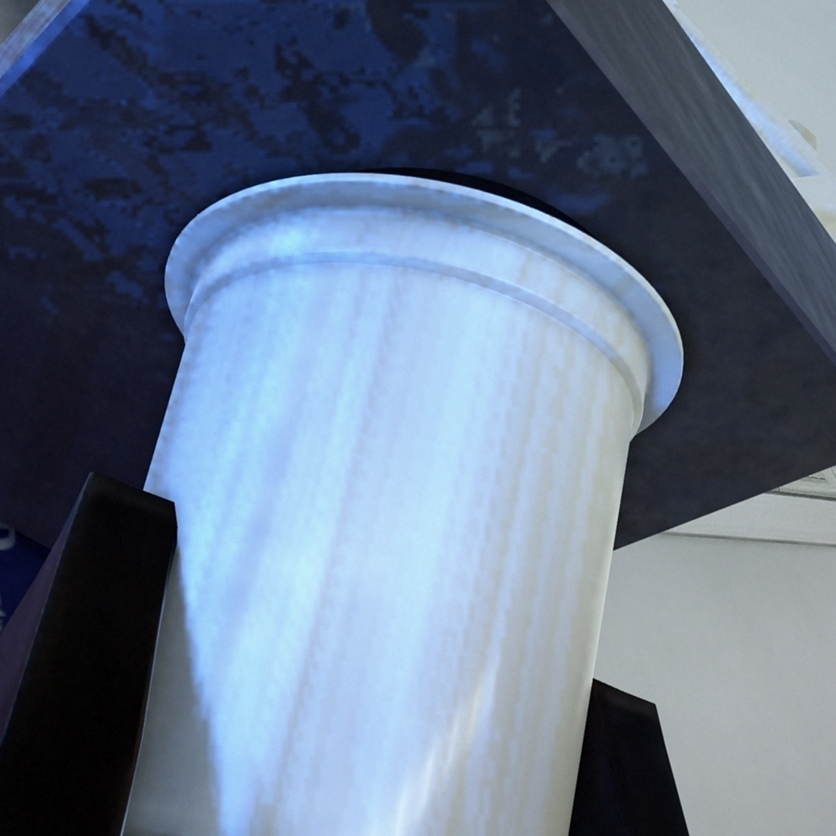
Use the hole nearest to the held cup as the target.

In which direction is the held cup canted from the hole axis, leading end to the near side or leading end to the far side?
Near side

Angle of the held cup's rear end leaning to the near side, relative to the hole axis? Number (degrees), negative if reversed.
-16

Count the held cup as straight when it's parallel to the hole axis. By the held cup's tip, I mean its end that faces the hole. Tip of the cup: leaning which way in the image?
Right

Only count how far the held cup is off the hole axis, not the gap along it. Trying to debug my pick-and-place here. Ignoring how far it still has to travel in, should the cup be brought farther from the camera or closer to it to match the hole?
Farther

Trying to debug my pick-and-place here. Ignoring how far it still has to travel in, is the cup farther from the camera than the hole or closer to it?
Closer

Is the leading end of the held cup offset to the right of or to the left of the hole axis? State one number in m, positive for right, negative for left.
0.0003

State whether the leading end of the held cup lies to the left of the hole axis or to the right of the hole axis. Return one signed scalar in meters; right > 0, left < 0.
0.0003
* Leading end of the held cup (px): (418, 345)
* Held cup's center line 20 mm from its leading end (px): (372, 544)
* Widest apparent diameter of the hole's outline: 463 px
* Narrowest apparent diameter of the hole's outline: 332 px
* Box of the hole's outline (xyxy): [185, 169, 648, 501]
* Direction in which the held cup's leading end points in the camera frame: [0.20, -0.88, 0.43]
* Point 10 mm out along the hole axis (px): (404, 432)
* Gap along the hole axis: 0.0092 m
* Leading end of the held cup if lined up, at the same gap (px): (405, 425)
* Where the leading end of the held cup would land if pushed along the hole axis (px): (426, 281)
